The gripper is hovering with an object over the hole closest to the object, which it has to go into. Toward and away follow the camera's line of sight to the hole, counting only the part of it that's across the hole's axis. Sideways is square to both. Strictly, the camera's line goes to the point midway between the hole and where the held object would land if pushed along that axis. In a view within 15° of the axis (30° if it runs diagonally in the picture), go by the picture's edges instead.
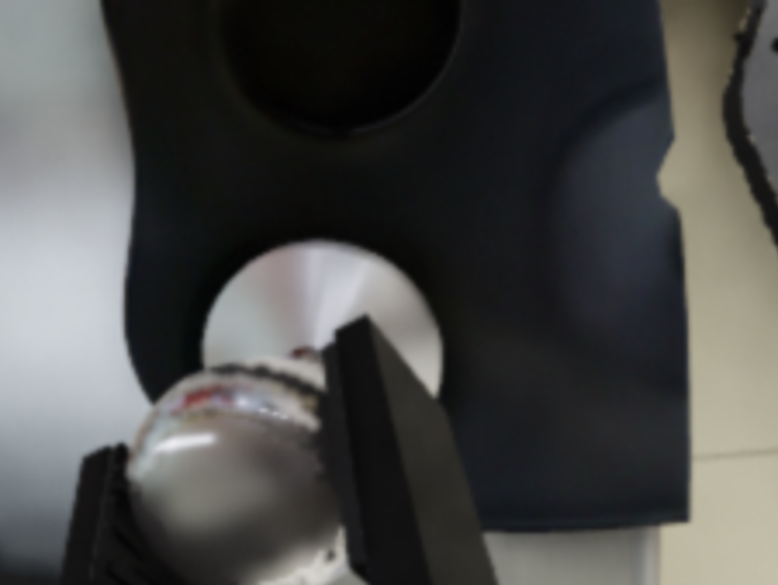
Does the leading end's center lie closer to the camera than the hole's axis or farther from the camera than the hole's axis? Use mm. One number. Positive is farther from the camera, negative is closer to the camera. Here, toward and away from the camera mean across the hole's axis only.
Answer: -10.4

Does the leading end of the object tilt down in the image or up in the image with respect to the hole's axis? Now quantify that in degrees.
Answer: 10 deg up

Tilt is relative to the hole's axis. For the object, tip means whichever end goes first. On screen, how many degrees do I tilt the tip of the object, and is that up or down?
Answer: 10°, down

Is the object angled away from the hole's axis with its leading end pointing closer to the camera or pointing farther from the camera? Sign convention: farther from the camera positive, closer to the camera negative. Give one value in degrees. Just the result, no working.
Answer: 5

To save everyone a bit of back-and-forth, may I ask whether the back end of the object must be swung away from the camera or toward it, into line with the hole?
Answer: Away

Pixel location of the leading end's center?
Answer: (323, 356)

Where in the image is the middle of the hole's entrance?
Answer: (299, 364)

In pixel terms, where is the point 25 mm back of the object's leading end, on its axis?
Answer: (304, 390)

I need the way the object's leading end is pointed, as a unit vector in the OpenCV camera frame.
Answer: [0.17, -0.04, 0.98]

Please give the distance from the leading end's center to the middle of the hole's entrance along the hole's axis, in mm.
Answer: 8.2

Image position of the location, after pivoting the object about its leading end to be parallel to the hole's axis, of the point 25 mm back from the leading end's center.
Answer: (284, 378)

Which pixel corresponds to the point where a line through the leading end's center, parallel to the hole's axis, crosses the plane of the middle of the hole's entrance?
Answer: (333, 349)

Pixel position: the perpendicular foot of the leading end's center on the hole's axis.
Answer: (287, 371)
